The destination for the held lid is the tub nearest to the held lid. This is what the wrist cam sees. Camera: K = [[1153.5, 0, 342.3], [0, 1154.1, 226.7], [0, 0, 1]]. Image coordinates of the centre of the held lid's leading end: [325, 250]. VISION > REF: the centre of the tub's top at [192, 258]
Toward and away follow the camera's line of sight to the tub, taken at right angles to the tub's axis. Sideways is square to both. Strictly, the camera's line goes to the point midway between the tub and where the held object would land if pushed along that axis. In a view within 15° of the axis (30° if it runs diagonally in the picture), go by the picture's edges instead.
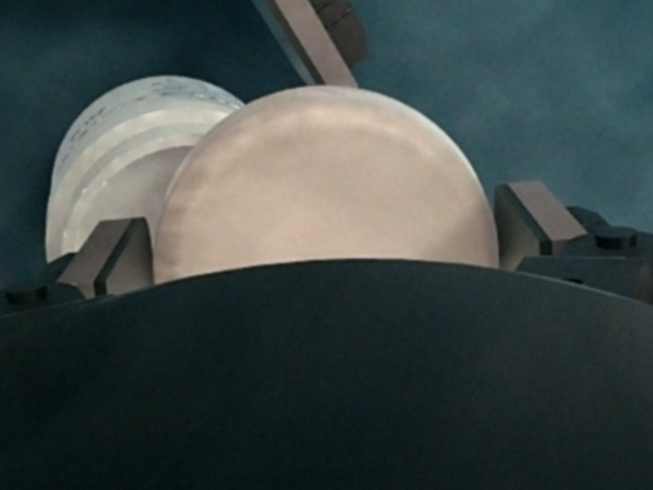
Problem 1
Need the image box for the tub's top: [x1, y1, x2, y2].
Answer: [61, 134, 316, 375]
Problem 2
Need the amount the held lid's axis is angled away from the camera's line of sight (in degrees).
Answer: 18.6
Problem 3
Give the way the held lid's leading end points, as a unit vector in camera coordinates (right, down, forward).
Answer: [-0.04, -0.30, 0.95]
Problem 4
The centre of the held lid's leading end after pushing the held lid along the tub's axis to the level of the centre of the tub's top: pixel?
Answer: [310, 228]
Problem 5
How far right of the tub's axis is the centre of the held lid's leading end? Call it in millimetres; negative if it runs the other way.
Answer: 20.7
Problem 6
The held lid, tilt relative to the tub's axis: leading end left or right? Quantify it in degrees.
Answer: 9.7° right
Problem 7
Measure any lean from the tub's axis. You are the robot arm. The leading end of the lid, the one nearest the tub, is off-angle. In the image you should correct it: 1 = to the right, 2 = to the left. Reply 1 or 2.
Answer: 2
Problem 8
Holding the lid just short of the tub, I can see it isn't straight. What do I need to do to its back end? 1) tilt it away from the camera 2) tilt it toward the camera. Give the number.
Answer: 1
